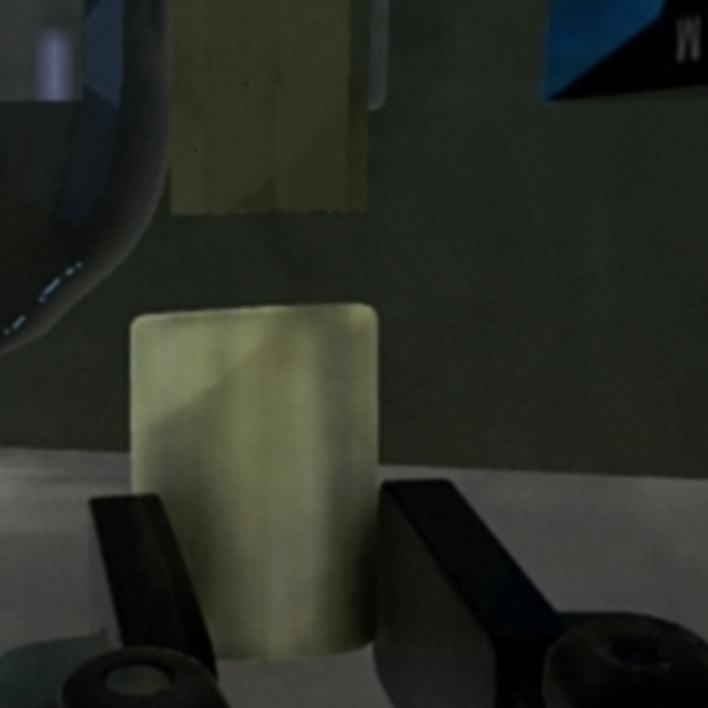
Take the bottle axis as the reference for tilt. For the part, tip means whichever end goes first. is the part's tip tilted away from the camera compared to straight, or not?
yes
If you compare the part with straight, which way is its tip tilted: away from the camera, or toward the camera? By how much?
Away from the camera, 4 degrees
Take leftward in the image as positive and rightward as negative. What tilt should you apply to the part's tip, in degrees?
-3°
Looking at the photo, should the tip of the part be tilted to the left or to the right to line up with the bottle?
To the right.
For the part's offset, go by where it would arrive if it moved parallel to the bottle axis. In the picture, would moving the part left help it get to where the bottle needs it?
No
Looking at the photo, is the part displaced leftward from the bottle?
Yes
